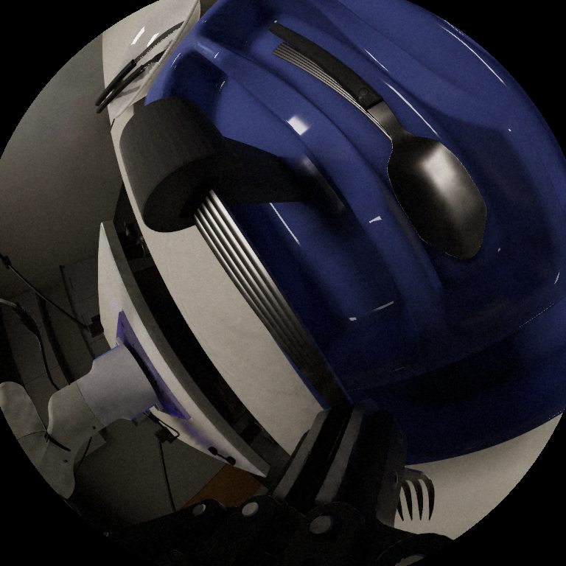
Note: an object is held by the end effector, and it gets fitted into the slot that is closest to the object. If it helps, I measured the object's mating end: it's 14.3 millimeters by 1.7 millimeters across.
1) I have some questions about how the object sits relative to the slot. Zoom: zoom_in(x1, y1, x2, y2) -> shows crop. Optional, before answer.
zoom_in(120, 140, 380, 400)
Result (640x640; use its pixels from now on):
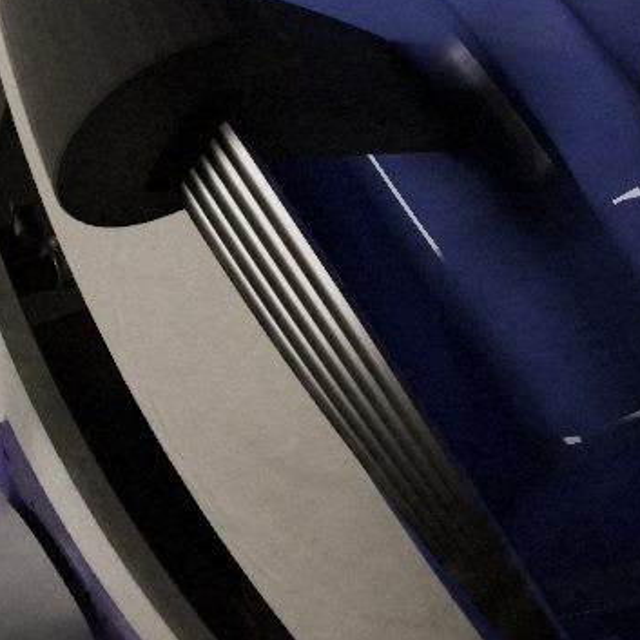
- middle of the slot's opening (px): [187, 143]
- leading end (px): [198, 153]
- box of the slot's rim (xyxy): [144, 89, 242, 191]
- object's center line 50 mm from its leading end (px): [430, 491]
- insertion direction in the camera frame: [-0.53, -0.85, 0.00]
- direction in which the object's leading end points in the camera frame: [-0.57, -0.82, -0.01]
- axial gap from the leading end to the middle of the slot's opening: 1.7 mm
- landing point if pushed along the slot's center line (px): [192, 144]
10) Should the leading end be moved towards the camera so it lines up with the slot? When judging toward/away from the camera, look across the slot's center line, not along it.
yes
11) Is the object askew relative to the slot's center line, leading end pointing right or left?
left
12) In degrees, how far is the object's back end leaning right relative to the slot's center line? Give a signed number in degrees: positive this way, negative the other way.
3
